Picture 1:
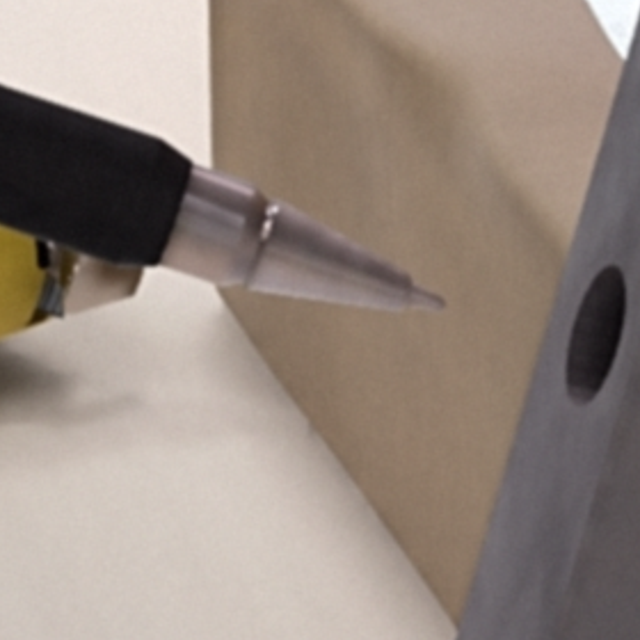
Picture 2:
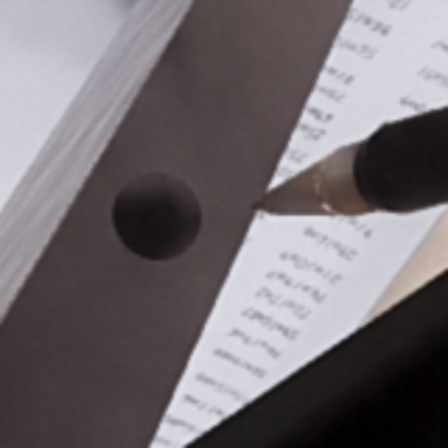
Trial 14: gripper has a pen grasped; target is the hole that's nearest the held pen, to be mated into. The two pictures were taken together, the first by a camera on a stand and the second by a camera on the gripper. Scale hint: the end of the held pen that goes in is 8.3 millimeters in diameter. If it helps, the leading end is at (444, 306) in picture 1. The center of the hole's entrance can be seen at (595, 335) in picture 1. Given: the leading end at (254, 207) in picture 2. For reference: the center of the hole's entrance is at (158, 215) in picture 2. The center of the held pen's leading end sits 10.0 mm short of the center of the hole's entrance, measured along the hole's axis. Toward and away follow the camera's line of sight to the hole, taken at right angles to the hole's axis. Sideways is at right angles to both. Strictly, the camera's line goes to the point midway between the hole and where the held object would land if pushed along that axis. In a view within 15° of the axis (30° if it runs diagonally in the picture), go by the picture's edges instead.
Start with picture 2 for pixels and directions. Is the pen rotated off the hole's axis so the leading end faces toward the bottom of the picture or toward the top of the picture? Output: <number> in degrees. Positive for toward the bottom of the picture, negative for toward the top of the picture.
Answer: -13

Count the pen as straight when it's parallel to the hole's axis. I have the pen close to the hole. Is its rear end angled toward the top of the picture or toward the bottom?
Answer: Bottom

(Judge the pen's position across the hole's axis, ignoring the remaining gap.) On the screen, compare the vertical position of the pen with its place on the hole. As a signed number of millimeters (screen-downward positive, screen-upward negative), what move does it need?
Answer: -6 mm

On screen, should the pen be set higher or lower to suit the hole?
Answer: higher

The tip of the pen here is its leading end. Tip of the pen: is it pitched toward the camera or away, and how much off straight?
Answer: Toward, 3°

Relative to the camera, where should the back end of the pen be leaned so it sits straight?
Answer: Toward the camera

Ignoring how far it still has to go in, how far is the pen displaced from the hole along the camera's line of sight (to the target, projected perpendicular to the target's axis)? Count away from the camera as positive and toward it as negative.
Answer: +5 mm
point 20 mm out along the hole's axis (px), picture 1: (355, 273)
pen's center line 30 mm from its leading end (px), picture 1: (77, 179)
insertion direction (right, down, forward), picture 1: [0.90, 0.24, 0.36]
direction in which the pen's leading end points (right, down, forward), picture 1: [0.94, 0.32, 0.15]
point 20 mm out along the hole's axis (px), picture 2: (239, 156)
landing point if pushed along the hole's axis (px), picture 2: (214, 234)
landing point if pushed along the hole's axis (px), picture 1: (561, 336)

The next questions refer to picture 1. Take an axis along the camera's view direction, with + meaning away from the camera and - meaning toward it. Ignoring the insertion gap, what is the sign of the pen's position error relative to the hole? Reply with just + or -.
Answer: +

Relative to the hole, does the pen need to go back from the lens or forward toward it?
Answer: Forward toward the lens, 8 mm.
